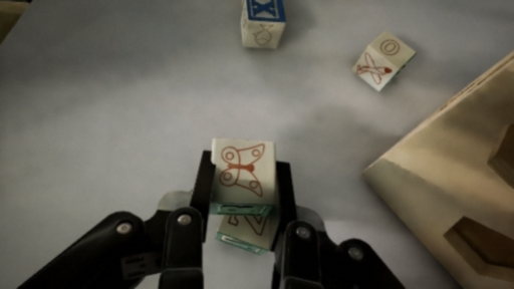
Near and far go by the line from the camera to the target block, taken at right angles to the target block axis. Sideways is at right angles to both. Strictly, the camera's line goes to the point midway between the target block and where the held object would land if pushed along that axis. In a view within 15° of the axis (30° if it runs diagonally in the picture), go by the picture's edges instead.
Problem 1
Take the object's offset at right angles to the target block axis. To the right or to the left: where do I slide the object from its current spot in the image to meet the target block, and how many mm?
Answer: To the right, 12.4 mm
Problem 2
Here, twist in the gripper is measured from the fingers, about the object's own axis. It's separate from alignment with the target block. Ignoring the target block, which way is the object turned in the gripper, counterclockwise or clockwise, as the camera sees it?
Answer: It's turned counterclockwise in the gripper.
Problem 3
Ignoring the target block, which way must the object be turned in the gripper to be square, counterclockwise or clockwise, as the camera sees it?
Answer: It must be turned clockwise in the gripper.
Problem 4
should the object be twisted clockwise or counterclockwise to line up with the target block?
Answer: clockwise
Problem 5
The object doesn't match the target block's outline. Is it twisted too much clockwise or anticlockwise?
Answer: anticlockwise
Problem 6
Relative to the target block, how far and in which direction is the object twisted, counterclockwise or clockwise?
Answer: It's twisted 18° counterclockwise.
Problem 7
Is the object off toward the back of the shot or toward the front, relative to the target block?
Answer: Toward the back
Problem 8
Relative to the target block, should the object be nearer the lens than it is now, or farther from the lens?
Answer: Nearer
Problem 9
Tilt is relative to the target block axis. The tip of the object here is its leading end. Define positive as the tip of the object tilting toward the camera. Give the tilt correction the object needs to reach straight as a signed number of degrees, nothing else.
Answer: 2
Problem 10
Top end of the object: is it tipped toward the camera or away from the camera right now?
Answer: toward
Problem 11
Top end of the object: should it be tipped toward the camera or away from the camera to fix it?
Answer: away
